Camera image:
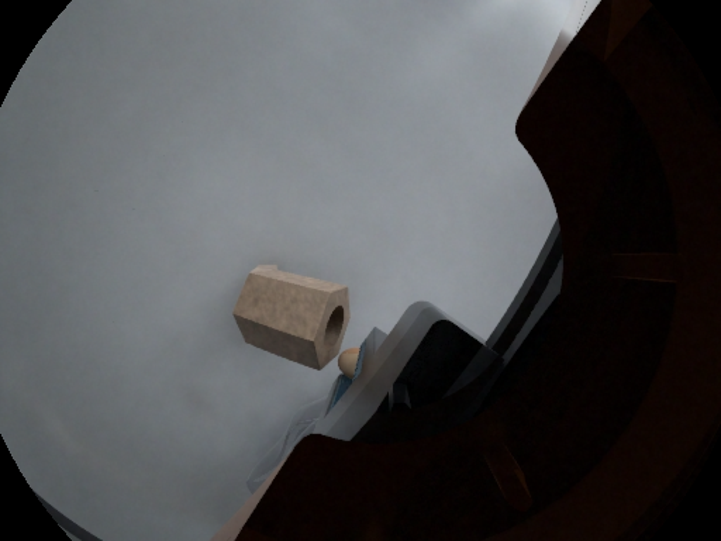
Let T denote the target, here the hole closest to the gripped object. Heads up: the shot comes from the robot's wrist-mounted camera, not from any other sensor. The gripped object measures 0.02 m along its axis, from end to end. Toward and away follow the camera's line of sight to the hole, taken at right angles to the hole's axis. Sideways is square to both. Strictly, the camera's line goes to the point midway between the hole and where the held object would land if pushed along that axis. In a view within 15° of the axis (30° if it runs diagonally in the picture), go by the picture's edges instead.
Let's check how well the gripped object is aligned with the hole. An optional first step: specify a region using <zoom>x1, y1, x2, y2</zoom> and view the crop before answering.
<zoom>270, 270, 430, 430</zoom>
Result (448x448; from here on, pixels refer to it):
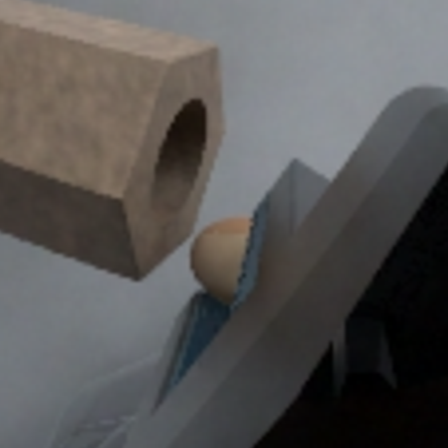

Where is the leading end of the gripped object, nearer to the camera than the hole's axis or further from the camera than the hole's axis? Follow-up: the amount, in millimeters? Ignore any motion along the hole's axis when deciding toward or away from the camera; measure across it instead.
Further, 6.2 mm
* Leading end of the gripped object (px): (193, 245)
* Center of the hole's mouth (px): (181, 160)
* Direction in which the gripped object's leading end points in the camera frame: [-0.93, -0.18, 0.33]
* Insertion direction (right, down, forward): [-0.94, -0.18, 0.29]
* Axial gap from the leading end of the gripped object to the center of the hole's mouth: 3.0 mm
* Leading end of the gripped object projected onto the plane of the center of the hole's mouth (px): (173, 239)
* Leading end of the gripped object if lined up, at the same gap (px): (201, 165)
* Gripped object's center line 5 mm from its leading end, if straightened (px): (226, 255)
